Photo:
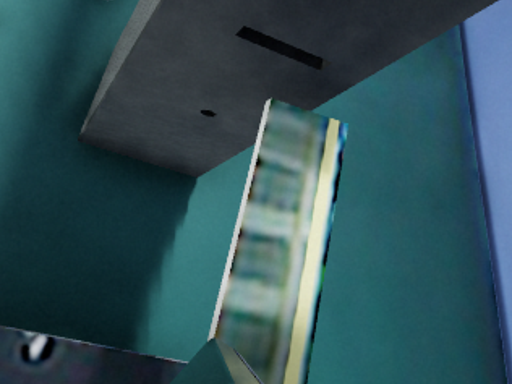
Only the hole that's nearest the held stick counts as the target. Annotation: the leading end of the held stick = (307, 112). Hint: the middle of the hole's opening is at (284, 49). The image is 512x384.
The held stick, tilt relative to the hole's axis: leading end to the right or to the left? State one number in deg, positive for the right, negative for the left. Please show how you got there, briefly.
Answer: Leading end at (307, 112)
30 mm back along its center line: (276, 275)
If it were straight, that would be at (278, 275)
The difference has a component of 2.3 px to the left
At about 5.9 px/mm, that's 2.3 / 5.9 = 0.4 mm
Its rear end leans asin(0.4 / 30) = 1° that way, so its leading end points to the right
Answer: 1

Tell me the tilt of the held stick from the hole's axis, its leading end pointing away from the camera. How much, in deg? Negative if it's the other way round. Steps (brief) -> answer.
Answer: Leading end at (307, 112)
30 mm back along its center line: (276, 275)
If it were straight, that would be at (278, 275)
The difference has a component of 1.3 px further from the camera
At about 0.83 px/mm, that's 1.3 / 0.83 = 1.6 mm
Its rear end leans asin(1.6 / 30) = 3° that way, so its leading end points nearer to the camera
Answer: -3

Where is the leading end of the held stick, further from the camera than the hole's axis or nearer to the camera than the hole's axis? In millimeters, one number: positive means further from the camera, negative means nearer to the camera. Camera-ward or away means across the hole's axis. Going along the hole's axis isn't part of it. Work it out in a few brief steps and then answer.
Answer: Leading end at (307, 112), hole at (284, 49)
Gap along the axis ≈ 8.3 mm
Pushed straight in, it lands at (314, 75)
Its miss has a component of 19.9 px further from the camera
Scale that way ≈ 2.39 px/mm
Offset = 19.9 / 2.39 = 8.3 mm
Answer: 8.3
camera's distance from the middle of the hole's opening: 10.4 cm
